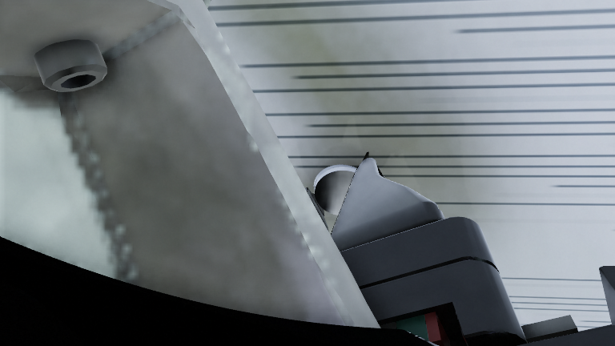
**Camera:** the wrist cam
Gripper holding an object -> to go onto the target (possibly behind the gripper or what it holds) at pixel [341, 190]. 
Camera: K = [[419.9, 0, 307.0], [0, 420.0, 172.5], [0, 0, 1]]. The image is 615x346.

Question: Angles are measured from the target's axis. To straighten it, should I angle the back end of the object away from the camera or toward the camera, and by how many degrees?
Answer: Away from the camera, 5 degrees
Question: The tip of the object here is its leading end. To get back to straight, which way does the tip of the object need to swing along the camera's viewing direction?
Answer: Toward the camera
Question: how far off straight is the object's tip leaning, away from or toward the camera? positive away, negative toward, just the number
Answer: +5°
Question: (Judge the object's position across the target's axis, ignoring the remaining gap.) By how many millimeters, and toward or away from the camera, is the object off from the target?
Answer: 2.4 mm toward the camera.
